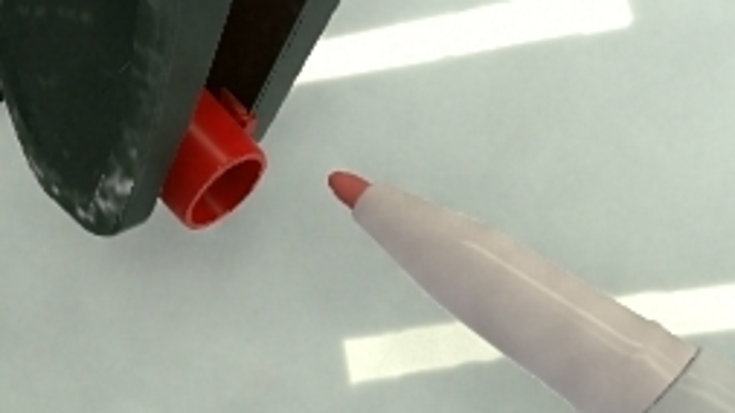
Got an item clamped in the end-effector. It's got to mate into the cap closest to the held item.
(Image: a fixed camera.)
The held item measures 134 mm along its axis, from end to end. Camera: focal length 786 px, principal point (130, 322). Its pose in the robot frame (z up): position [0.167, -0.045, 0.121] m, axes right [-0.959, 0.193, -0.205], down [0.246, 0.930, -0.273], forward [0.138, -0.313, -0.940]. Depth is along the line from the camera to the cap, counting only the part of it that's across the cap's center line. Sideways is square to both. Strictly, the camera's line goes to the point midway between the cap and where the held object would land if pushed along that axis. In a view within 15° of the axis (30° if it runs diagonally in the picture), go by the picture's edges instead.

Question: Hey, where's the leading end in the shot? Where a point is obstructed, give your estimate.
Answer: (330, 175)
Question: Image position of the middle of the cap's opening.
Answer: (226, 192)
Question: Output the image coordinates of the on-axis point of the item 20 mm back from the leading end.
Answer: (513, 298)
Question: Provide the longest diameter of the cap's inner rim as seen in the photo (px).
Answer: 91
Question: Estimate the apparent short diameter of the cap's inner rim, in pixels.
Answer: 33
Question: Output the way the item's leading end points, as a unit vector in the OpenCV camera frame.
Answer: [-0.68, -0.61, 0.41]
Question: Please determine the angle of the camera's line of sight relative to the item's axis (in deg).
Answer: 70.3
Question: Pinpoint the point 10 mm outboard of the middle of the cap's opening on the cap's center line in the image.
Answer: (291, 265)
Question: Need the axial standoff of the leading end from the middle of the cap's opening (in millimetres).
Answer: 5.4
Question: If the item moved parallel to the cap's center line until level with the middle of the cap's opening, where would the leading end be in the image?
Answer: (294, 138)
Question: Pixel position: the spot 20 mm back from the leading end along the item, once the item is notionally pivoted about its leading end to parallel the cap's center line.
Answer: (481, 331)
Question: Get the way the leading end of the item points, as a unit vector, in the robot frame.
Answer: [0.56, -0.82, -0.08]
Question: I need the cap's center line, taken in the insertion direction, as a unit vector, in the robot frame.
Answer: [0.42, -0.91, 0.02]
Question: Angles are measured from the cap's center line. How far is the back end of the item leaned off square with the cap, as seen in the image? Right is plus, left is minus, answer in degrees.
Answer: 10.5°
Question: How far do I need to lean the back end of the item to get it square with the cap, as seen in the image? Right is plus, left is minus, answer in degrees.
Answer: -10.5°
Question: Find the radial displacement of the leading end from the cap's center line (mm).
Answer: 8.5
